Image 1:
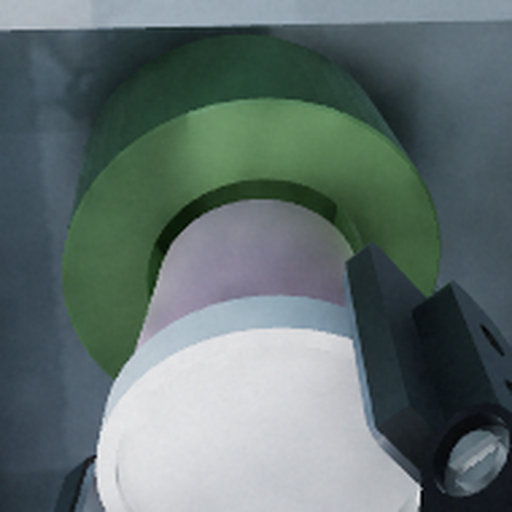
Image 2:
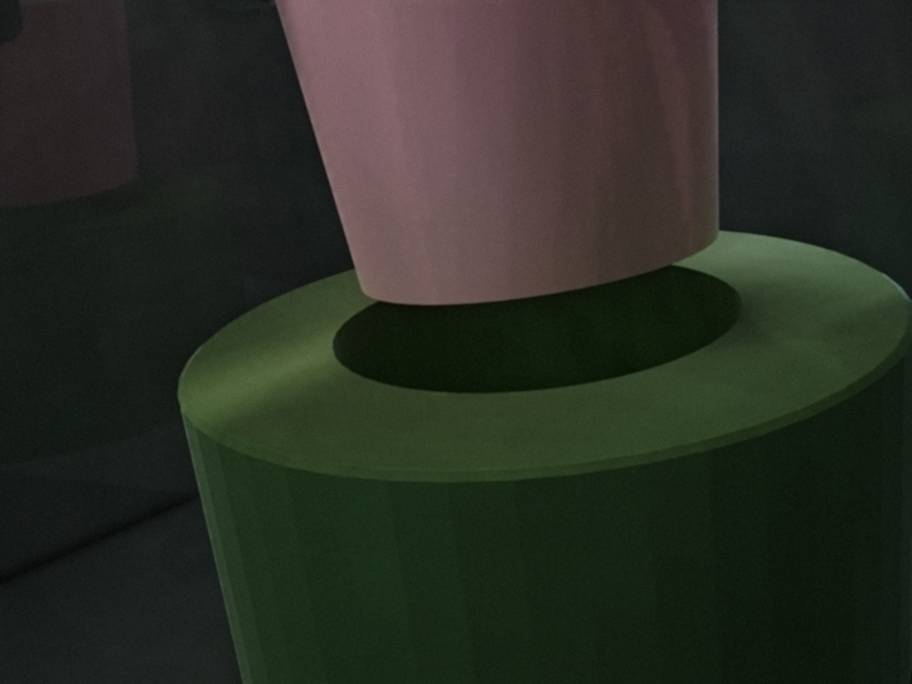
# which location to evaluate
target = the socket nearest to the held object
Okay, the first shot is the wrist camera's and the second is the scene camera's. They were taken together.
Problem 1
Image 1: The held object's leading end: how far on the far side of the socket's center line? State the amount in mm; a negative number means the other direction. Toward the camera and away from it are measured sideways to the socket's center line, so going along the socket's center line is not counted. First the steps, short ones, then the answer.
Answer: Image 1: leading end at (259, 287), socket at (257, 276)
Image 2: leading end at (536, 255), socket at (533, 314)
Let g be the gap along the axis, d the offset away from image 1's camera, and s the offset to the right in image 1
s ≈ -0.1 mm
In image 1 it looks 2.4 mm out along the axis: 0.58 g + 0.81 d = 2.4
In image 2 it looks 7.3 mm out along the axis: 0.95 g - 0.25 d - 0.18 s = 7.3
Solving: g = 7.1 mm, d = -2.1 mm
Final answer: -2.1

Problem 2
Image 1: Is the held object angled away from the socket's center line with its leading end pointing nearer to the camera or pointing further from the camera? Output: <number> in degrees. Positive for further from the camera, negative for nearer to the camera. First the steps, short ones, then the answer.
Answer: Leading end at (259, 287)
50 mm back along its center line: (272, 470)
If it were straight, that would be at (296, 471)
The difference has a component of 5.5 px nearer to the camera
At about 4.53 px/mm, that's 5.5 / 4.53 = 1.2 mm
Its rear end leans asin(1.2 / 50) = 1° that way, so its leading end points further from the camera
Final answer: 1

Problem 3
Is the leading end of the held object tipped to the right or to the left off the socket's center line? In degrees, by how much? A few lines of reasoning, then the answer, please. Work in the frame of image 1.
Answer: Leading end at (259, 287)
50 mm back along its center line: (272, 470)
If it were straight, that would be at (296, 471)
The difference has a component of 23.3 px to the left
At about 6.23 px/mm, that's 23.3 / 6.23 = 3.7 mm
Its rear end leans asin(3.7 / 50) = 4° that way, so its leading end points to the right
Final answer: right, 4°

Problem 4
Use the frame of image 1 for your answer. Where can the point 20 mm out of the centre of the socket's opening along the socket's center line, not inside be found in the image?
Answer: (268, 332)

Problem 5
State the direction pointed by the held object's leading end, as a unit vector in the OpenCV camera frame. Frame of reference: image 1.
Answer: [-0.05, -0.38, 0.93]

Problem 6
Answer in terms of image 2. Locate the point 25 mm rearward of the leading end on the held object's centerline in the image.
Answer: (505, 48)

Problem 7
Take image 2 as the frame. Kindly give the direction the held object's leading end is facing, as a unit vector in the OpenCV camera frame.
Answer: [0.17, 0.95, 0.26]

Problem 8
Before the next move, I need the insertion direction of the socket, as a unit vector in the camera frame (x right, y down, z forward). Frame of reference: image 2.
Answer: [0.12, 0.94, 0.32]

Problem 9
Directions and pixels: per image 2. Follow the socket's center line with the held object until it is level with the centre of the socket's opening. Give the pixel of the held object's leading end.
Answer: (542, 309)

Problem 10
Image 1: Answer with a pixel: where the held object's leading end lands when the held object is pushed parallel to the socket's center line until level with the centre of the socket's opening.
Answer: (255, 268)

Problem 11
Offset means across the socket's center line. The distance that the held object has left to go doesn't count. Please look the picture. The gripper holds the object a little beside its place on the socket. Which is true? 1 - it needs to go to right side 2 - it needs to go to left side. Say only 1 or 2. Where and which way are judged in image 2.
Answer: 2

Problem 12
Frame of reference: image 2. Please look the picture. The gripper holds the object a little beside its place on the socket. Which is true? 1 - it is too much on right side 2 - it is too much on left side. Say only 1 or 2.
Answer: 1
